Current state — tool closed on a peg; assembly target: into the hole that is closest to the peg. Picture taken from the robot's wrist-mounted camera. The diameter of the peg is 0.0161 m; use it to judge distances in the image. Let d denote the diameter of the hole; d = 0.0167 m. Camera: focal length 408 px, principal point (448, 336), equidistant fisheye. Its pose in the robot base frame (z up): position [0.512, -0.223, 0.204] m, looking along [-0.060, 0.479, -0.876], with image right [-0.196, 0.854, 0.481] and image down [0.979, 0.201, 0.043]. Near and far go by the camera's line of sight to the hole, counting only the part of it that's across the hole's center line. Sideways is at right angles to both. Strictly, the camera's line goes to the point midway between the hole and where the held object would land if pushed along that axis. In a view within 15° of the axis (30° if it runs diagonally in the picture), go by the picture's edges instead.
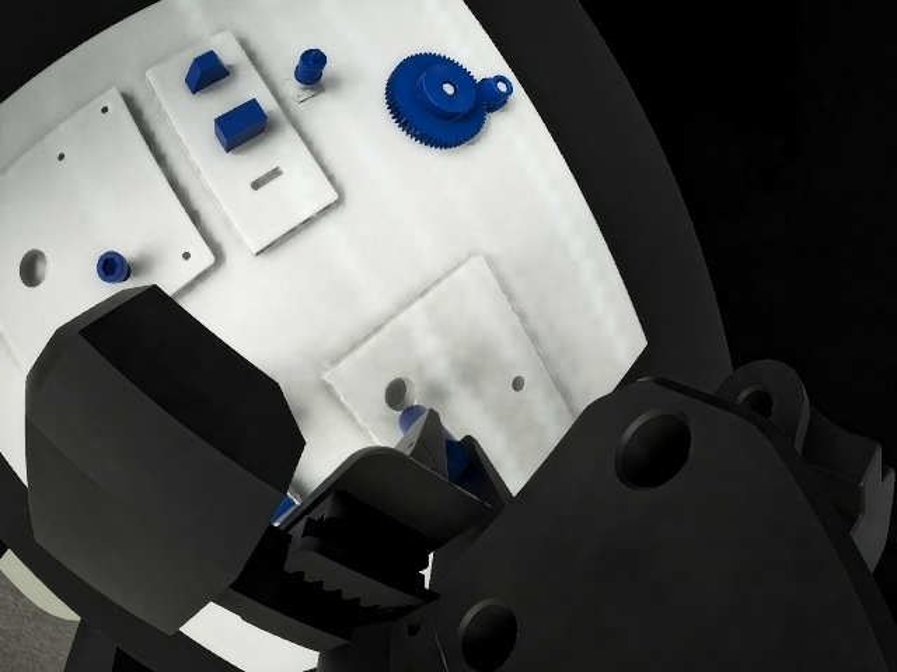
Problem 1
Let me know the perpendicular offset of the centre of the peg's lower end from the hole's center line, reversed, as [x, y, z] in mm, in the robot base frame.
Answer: [-9.3, -1.6, 0.0]

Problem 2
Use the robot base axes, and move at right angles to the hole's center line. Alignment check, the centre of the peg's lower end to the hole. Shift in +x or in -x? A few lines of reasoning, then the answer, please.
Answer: Move down in the image ≈ -8.4 mm, along [0.95, -0.30, 0.00]
Move away from the camera ≈ -4.3 mm, along [0.30, 0.95, 0.00]
x: -8.4 × 0.95 + -4.3 × 0.3 = -9.3 mm
Answer: -x

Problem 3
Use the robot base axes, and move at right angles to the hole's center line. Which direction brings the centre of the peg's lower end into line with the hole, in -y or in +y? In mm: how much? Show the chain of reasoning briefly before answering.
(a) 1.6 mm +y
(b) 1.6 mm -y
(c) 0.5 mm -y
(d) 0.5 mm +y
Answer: Move down in the image ≈ -8.4 mm, along [0.95, -0.30, 0.00]
Move away from the camera ≈ -4.3 mm, along [0.30, 0.95, 0.00]
y: -8.4 × -0.3 + -4.3 × 0.95 = -1.6 mm
Answer: b

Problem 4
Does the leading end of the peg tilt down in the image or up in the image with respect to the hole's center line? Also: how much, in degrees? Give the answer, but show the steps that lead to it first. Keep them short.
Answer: Leading end at (415, 421)
10 mm back along its center line: (420, 428)
If it were straight, that would be at (425, 426)
The difference has a component of 3.3 px down in the image
At about 2.28 px/mm, that's 3.3 / 2.28 = 1.4 mm
Its tail end leans asin(1.4 / 10) = 8° that way, so its leading end points up in the image
Answer: 8° up

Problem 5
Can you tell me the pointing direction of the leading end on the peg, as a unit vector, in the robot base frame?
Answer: [-0.09, 0.19, -0.98]

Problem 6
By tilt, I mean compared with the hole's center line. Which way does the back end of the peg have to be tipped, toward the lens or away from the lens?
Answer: Away from the lens

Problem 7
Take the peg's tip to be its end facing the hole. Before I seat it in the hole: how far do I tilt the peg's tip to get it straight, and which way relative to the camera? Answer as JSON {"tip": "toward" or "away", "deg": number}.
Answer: {"tip": "toward", "deg": 9}

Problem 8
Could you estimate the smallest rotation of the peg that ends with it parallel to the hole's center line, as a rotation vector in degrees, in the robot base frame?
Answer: [-11, -5, 0]
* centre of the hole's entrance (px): (401, 394)
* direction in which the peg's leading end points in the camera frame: [-0.29, -0.09, 0.95]
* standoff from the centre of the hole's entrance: 18.3 mm
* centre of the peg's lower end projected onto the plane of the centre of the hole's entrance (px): (400, 413)
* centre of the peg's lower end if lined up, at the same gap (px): (416, 401)
